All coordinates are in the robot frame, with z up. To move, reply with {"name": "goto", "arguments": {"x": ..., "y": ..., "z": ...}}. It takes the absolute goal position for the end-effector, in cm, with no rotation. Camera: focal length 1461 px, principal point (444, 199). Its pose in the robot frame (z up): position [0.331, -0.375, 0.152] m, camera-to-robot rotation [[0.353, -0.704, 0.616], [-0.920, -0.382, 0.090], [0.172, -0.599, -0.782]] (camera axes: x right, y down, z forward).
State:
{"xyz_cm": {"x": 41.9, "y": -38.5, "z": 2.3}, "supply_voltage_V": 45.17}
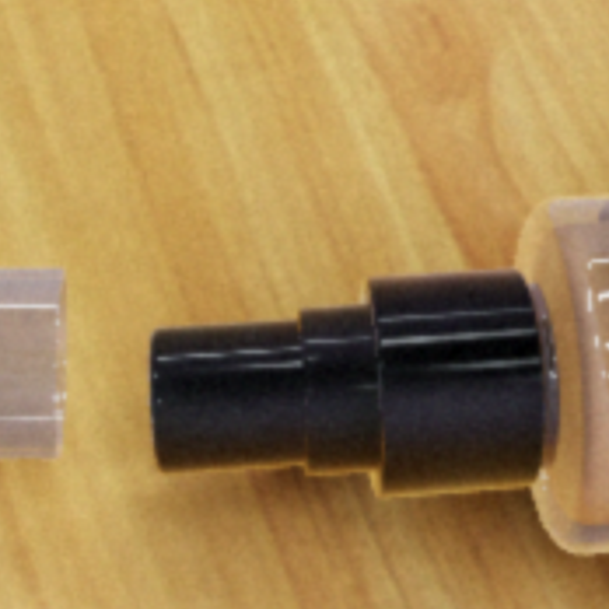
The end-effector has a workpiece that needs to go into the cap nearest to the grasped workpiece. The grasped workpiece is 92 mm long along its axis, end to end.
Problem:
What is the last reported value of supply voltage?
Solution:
45.17 V
